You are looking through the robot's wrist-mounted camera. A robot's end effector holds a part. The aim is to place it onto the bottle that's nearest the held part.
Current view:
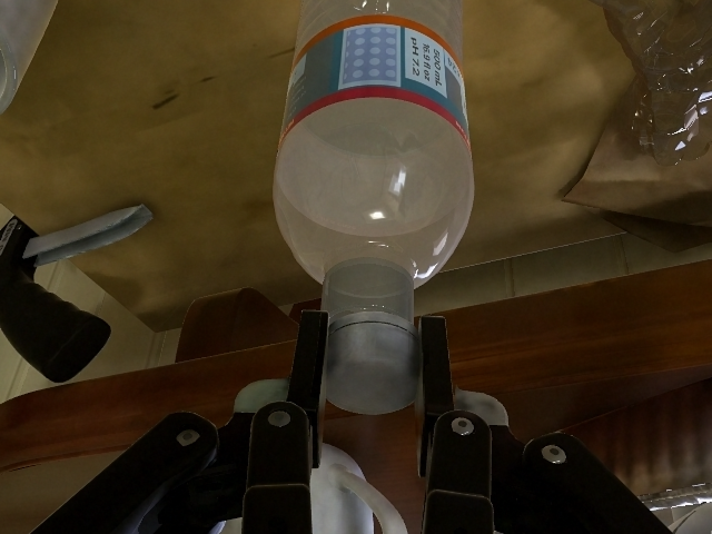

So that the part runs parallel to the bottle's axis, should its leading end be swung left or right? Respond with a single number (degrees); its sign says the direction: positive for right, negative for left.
+1
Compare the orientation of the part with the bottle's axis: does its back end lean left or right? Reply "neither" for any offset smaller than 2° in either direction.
neither
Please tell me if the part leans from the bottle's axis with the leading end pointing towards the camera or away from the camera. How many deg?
away, 6°
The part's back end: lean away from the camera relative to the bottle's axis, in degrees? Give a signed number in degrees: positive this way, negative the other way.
-6
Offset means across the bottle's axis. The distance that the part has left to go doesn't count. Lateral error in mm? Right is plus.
1.6 mm
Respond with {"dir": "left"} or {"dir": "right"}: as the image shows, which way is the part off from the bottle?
{"dir": "right"}
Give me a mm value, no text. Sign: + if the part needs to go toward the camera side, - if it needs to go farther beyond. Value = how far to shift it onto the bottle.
-2.7
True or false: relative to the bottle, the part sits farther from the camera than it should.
False
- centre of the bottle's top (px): (366, 331)
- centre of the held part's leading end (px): (371, 341)
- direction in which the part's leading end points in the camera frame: [0.03, -0.73, 0.69]
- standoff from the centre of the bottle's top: 4.7 mm
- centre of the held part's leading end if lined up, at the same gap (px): (365, 346)
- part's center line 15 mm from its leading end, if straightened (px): (369, 392)
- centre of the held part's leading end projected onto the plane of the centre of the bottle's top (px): (372, 326)
